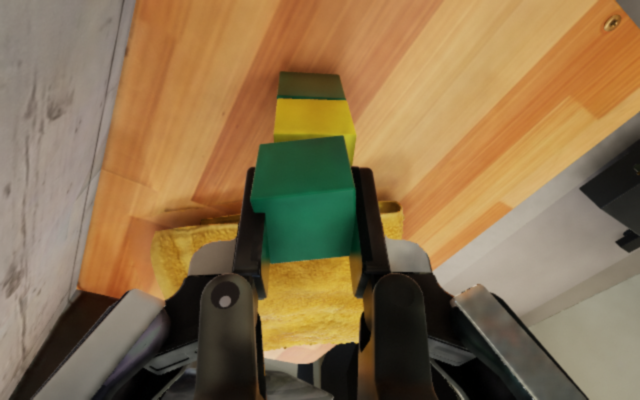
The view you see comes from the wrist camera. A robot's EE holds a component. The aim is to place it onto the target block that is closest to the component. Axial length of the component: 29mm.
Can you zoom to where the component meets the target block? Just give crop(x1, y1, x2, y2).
crop(200, 100, 370, 270)
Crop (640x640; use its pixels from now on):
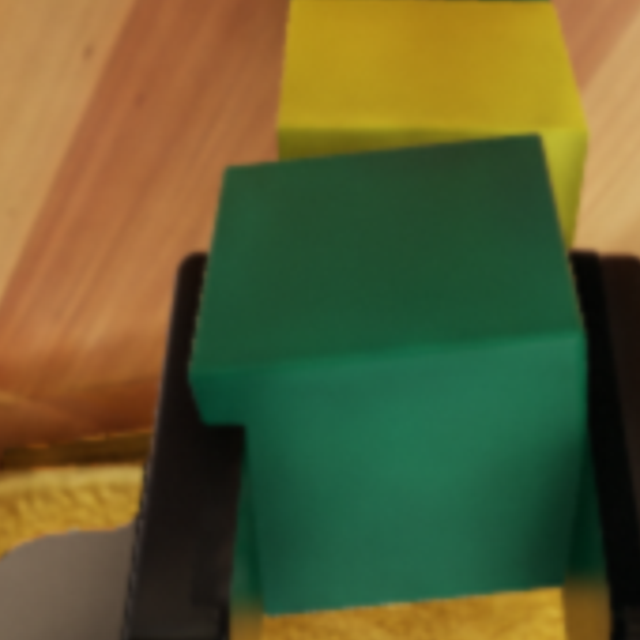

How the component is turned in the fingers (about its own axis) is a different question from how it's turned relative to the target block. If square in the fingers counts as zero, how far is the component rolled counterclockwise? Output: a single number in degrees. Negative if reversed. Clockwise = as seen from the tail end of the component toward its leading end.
8

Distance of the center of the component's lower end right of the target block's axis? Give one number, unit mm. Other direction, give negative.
-2.9

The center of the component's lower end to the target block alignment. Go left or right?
right

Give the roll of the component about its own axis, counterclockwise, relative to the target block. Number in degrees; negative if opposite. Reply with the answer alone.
8

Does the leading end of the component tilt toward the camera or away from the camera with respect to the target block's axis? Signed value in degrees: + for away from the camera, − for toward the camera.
0

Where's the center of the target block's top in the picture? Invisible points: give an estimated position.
(428, 258)

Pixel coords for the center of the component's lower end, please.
(400, 275)

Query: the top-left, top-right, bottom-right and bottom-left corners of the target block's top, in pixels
(274, 124), (593, 130), (557, 369), (286, 368)

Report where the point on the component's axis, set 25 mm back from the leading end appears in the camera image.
(406, 454)

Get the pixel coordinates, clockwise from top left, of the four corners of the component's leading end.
(221, 163), (541, 128), (552, 371), (280, 399)

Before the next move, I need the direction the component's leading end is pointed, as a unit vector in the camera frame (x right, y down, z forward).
[-0.05, -0.66, 0.75]

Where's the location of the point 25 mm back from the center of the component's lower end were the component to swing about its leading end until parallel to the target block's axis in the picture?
(407, 455)

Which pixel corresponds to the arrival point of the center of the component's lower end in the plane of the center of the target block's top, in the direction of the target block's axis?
(399, 259)

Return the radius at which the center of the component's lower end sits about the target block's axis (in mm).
2.9 mm
